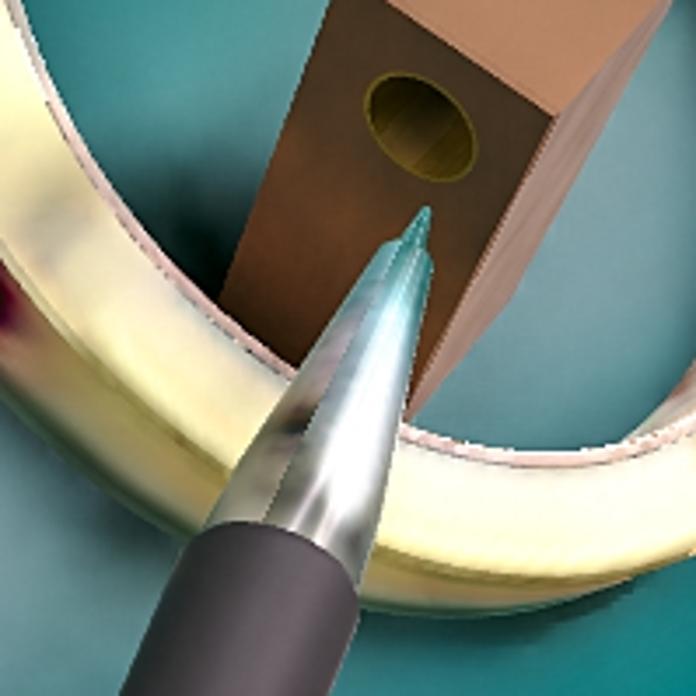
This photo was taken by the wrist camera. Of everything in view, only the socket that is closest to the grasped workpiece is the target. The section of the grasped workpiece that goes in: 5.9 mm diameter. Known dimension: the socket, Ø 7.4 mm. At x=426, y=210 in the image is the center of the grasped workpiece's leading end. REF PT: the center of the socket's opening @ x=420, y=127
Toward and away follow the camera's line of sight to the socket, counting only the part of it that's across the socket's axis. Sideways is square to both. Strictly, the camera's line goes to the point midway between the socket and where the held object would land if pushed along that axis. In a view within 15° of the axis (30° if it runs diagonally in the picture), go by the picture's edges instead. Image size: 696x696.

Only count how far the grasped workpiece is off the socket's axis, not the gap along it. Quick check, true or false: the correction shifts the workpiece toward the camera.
False
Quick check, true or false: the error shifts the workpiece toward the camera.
True
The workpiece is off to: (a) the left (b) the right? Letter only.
b
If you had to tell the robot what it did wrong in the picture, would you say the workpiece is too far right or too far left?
I'd say it's too far right.
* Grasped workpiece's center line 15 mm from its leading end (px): x=344, y=406
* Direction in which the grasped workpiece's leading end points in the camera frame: [0.23, -0.71, 0.67]
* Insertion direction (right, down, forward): [0.46, -0.58, 0.67]
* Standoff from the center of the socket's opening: 7 mm
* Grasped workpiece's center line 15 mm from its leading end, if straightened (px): x=280, y=370
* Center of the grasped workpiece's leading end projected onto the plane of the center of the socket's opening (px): x=490, y=140
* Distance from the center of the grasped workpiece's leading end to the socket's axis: 5 mm
